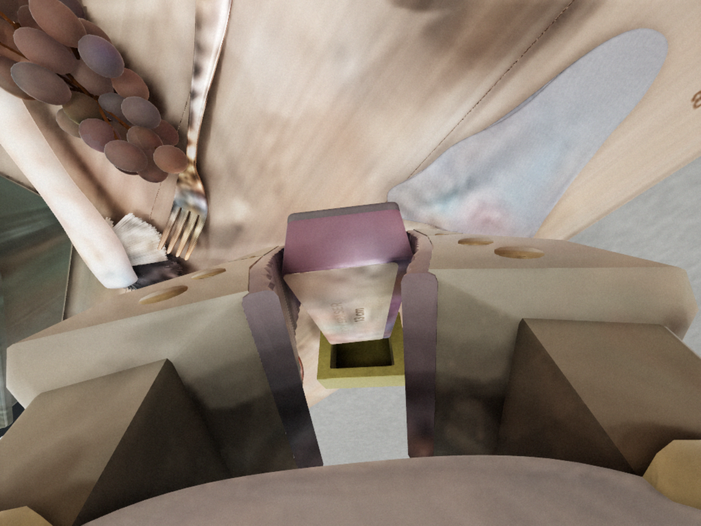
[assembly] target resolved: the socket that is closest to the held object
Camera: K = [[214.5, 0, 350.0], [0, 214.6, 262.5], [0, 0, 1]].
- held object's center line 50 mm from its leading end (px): (355, 302)

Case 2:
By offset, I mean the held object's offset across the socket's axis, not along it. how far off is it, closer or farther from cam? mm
farther, 16 mm

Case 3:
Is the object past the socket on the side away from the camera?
Yes

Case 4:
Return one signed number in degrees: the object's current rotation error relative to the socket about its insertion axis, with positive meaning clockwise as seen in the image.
-3
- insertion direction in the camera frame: [0.11, 0.64, 0.76]
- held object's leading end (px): (358, 322)

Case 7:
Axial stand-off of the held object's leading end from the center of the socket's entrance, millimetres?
Unclear from this far: probably 9 to 32 mm. A closer look would settle it.
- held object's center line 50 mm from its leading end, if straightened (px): (352, 293)
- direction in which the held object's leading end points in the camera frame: [0.07, 0.53, 0.84]
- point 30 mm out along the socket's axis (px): (358, 332)
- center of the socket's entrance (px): (360, 345)

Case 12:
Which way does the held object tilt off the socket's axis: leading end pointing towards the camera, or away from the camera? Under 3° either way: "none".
away

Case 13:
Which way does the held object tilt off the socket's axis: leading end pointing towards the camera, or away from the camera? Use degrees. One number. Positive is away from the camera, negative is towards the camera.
+8
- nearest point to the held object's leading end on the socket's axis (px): (359, 339)
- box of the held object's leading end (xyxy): [329, 302, 389, 344]
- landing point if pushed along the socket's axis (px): (359, 328)
